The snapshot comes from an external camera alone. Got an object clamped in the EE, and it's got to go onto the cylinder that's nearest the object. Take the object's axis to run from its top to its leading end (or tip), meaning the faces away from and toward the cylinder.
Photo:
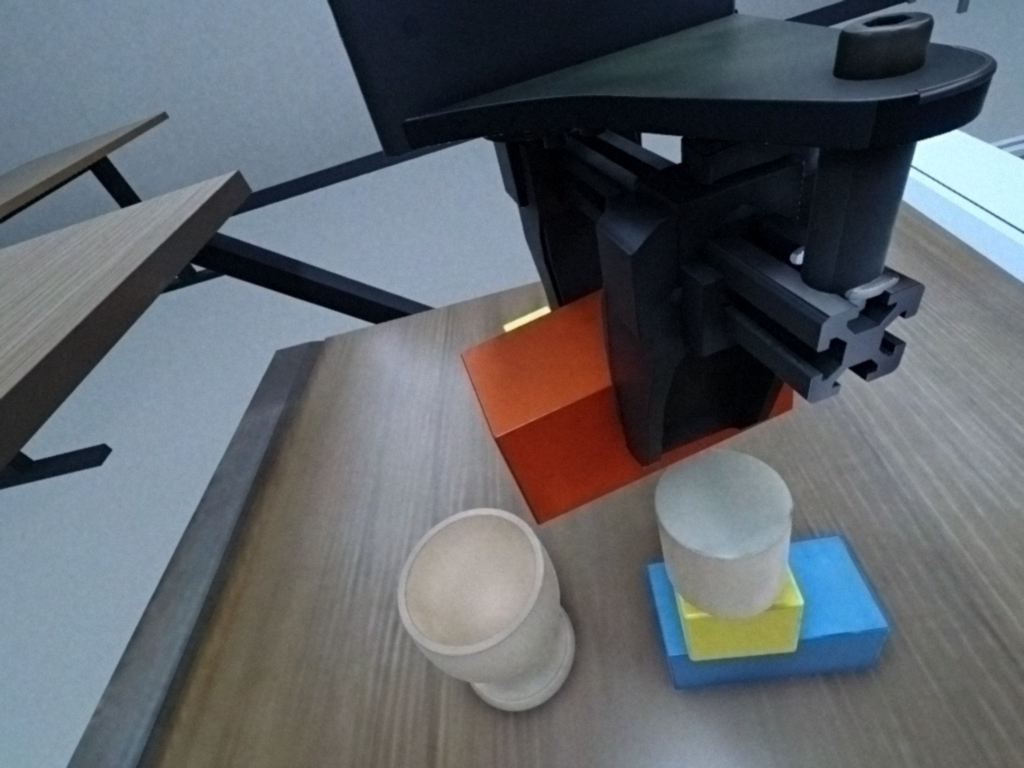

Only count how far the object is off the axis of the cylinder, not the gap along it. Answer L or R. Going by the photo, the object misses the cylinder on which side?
L
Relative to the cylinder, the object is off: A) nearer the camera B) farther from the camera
B
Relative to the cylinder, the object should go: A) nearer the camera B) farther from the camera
A
